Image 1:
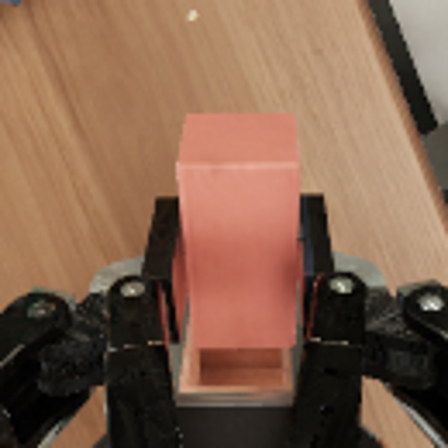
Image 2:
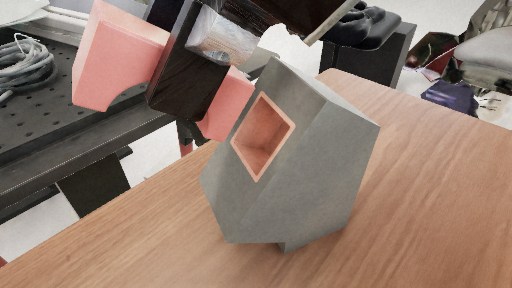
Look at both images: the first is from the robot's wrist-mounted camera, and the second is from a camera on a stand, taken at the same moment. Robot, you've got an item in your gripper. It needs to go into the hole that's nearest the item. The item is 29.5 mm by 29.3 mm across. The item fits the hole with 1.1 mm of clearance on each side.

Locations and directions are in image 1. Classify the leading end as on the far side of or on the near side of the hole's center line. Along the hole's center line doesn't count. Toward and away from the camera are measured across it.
Near side

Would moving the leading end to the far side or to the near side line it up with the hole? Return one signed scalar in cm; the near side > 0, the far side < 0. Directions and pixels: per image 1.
-1.07

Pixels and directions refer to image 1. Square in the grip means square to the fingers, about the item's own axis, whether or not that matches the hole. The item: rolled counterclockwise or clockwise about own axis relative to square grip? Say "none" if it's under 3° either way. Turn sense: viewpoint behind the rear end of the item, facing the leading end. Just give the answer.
none

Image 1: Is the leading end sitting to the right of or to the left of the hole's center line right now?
Right

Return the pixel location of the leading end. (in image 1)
(244, 316)

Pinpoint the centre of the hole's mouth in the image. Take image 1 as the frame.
(237, 351)

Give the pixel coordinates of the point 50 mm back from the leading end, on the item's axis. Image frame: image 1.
(240, 171)

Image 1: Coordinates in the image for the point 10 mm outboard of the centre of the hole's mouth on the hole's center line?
(236, 330)

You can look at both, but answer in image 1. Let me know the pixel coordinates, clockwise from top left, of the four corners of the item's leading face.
(199, 286), (290, 285), (294, 349), (192, 351)

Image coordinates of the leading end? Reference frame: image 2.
(227, 100)

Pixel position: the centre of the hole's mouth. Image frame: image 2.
(258, 134)

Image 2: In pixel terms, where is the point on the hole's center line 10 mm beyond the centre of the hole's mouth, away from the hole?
(244, 130)

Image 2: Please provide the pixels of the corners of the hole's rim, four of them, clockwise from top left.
(261, 95), (290, 127), (256, 177), (233, 141)

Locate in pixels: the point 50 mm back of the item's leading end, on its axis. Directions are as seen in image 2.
(114, 59)

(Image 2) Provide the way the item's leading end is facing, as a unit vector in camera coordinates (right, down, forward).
[0.75, 0.20, 0.64]

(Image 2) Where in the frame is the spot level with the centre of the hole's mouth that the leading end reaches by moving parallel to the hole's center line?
(266, 115)

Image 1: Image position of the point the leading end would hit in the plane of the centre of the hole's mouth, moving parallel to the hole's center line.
(246, 374)
